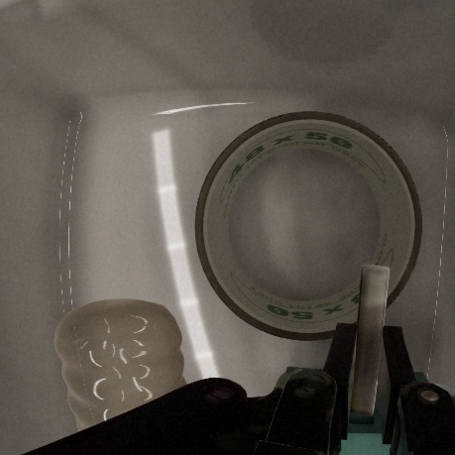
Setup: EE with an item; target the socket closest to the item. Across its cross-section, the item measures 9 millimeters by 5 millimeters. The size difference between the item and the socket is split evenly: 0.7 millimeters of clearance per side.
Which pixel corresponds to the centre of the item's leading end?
(362, 410)
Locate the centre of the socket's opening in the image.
(361, 419)
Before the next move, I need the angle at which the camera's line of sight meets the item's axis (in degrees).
49 degrees
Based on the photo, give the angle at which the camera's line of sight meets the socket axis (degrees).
57 degrees
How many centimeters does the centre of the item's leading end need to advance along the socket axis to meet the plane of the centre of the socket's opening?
0.55 cm
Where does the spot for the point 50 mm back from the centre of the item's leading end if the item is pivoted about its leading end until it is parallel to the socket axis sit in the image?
(372, 286)
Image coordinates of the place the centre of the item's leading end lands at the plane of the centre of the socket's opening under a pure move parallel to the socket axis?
(361, 421)
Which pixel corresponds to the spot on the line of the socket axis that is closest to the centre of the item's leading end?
(362, 408)
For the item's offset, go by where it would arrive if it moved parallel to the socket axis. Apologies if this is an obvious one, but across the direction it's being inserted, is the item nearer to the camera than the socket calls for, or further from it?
nearer
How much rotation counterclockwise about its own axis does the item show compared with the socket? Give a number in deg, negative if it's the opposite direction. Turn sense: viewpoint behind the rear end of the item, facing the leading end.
-11
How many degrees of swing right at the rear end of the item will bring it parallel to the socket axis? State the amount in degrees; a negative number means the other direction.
-1
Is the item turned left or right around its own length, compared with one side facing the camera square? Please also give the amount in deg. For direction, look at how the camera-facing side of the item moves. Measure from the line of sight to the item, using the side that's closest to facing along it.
left, 4 degrees
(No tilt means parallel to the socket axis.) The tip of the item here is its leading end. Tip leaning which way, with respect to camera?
Away from the camera.
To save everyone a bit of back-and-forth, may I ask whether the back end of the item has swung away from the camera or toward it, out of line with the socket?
Toward
